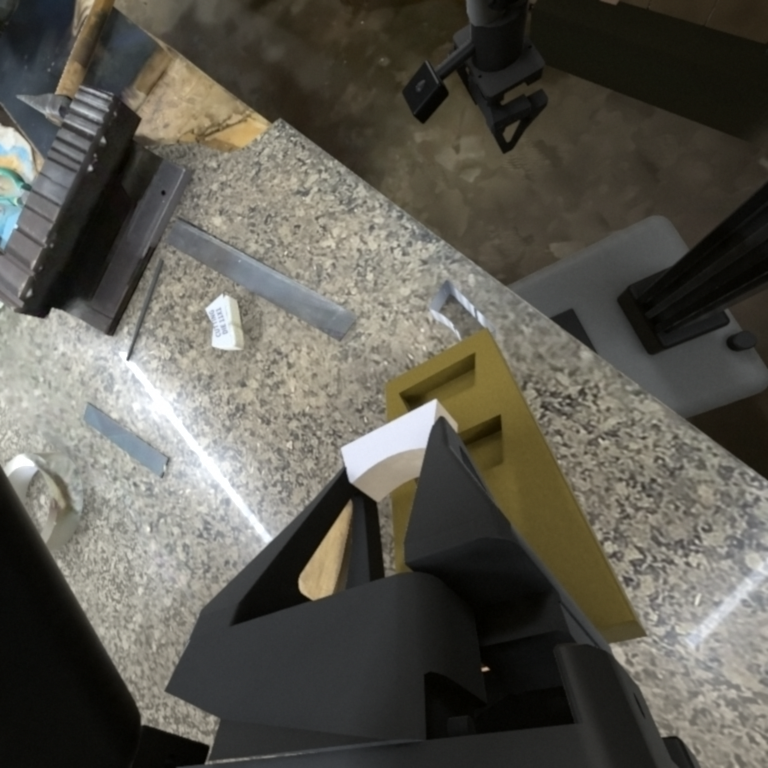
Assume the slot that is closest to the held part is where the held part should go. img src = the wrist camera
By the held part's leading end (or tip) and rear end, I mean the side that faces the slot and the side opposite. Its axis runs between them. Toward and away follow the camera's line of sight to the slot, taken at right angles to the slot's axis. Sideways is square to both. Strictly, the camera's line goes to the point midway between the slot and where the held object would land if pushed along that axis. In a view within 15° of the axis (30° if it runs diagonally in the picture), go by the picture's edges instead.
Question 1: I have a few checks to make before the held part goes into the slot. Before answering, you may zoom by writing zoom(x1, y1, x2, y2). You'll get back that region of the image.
zoom(330, 350, 560, 580)
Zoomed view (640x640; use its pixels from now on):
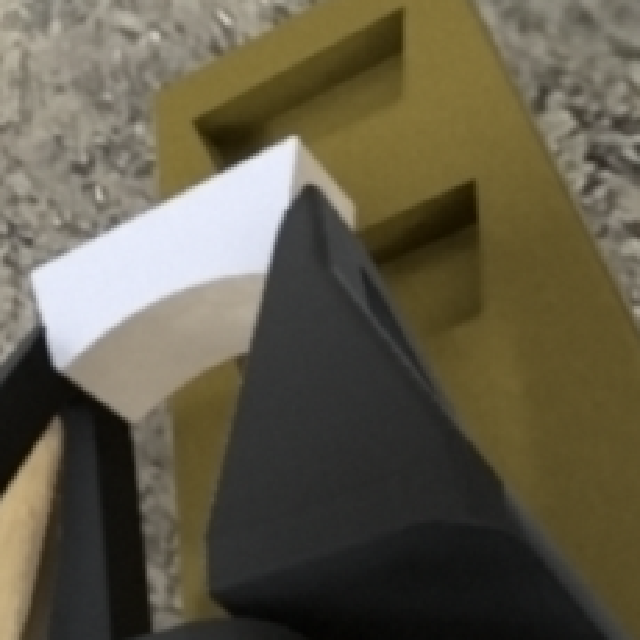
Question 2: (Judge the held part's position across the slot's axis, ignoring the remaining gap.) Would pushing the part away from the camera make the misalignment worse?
No
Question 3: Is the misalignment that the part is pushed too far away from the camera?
No
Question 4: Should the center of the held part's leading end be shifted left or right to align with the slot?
Right
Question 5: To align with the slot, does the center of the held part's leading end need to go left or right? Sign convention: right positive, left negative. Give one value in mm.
16.3
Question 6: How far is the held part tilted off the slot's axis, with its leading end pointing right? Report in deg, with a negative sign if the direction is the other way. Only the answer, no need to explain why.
1
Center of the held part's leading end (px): (227, 322)
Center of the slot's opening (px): (348, 298)
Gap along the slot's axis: 19.2 mm
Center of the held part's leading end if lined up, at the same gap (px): (291, 236)
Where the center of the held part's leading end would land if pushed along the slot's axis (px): (289, 380)
